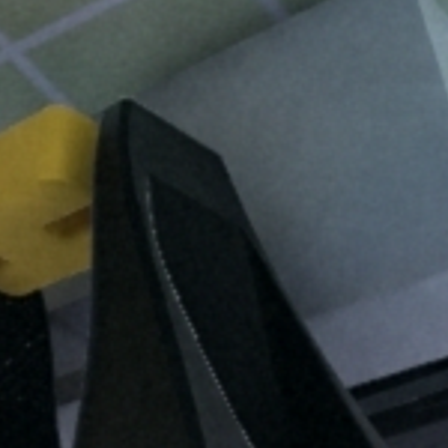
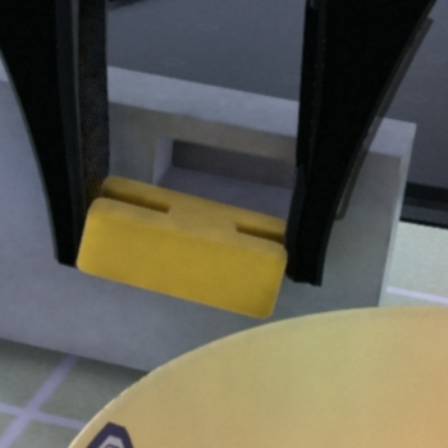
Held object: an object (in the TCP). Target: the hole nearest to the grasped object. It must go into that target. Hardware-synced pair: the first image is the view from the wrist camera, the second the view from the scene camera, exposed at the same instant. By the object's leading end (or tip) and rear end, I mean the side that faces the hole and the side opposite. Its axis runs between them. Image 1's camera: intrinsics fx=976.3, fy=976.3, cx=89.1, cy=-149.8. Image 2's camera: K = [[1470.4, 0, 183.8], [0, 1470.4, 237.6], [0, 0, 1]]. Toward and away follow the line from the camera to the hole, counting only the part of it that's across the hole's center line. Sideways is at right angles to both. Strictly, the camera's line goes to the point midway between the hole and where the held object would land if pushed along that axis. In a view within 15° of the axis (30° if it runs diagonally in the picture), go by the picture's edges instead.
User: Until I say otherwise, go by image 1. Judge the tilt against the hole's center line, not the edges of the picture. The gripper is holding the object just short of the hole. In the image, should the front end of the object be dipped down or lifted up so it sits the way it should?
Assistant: down
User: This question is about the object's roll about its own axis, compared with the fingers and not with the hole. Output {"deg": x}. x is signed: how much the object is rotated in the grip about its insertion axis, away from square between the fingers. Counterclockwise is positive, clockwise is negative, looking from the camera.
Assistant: {"deg": -11.0}
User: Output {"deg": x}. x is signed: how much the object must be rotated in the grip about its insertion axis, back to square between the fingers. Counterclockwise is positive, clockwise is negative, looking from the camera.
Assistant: {"deg": 11.0}
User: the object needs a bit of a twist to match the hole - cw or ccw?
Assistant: ccw
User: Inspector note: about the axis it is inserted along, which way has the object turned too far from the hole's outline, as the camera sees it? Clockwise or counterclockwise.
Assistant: clockwise
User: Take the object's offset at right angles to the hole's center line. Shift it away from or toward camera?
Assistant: Away
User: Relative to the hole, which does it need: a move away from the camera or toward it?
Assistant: away
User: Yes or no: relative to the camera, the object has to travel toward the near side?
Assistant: No
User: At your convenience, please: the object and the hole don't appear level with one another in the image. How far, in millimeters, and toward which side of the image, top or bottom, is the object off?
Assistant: Toward the top, 5.7 mm
